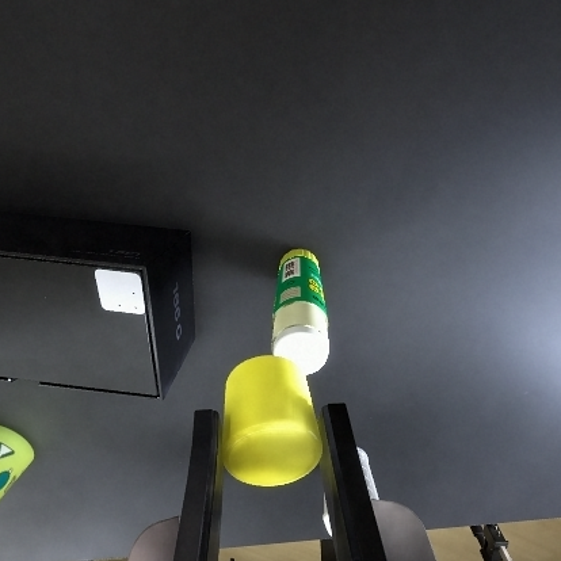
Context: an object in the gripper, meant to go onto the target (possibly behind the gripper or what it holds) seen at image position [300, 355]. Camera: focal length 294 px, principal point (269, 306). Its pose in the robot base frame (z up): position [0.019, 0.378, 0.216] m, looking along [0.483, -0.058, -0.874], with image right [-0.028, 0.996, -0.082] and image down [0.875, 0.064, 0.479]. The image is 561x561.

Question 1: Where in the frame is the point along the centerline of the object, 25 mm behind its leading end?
(271, 445)
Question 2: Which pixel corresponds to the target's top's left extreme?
(272, 353)
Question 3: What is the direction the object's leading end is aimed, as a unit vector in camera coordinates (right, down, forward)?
[-0.07, -0.49, 0.87]
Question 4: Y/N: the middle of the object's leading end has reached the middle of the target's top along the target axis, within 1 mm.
no
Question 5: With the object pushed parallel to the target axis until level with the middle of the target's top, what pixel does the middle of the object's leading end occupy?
(271, 349)
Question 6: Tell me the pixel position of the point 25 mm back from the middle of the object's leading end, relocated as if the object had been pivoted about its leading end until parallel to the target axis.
(259, 445)
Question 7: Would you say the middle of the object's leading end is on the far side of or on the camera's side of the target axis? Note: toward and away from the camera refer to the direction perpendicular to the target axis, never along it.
camera's side
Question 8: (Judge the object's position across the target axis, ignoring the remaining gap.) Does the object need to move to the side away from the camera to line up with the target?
Yes
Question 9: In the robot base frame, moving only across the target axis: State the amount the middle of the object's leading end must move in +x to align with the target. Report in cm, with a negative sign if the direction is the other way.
0.22
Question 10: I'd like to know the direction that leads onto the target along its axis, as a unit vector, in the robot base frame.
[0.00, 0.00, -1.00]
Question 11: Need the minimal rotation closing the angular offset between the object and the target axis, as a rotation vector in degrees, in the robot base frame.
[9, 0, 0]
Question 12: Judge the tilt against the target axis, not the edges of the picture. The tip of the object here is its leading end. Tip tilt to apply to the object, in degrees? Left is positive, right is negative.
-9°
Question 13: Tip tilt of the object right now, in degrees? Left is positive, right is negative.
+9°
